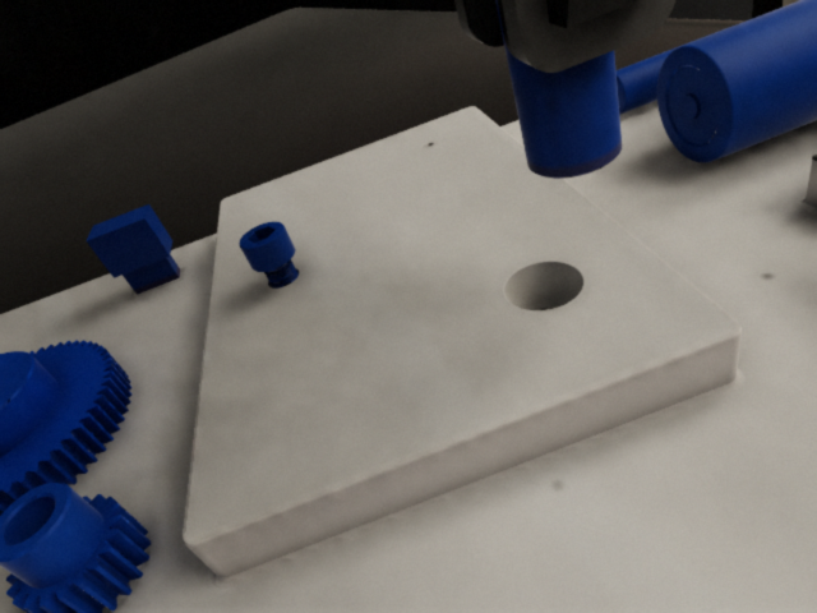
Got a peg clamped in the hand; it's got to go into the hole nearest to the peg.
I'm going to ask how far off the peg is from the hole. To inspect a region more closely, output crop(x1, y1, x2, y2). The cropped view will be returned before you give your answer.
crop(370, 20, 790, 440)
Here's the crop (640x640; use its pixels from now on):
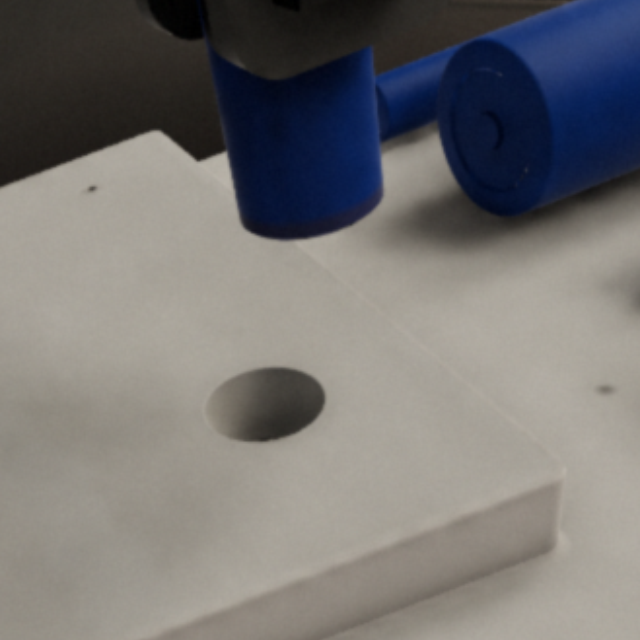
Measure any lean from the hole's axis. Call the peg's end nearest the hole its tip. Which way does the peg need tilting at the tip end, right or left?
Left
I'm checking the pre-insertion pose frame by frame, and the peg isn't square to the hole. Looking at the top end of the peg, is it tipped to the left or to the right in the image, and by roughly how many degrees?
To the left, about 1.7°
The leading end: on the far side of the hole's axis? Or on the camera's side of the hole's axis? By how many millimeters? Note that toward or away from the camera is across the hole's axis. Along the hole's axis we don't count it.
3.1 mm to the camera's side
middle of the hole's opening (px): (263, 402)
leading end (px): (310, 207)
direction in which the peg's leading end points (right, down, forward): [0.30, 0.75, 0.58]
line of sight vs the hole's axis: 51.9°
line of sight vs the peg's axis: 64.1°
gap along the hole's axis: 30.1 mm
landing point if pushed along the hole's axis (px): (331, 406)
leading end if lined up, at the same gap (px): (230, 211)
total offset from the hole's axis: 9.6 mm
